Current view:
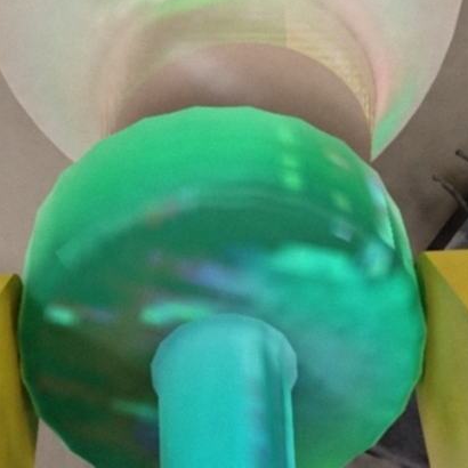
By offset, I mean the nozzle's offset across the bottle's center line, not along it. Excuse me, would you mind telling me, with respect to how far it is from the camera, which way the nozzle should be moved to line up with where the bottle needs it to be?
Nearer the camera

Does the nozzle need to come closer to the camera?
Yes.

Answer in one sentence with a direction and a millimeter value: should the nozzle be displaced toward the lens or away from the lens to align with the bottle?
It should be displaced 2.6 mm toward the lens.

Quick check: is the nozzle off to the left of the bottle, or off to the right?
It's off to the left.
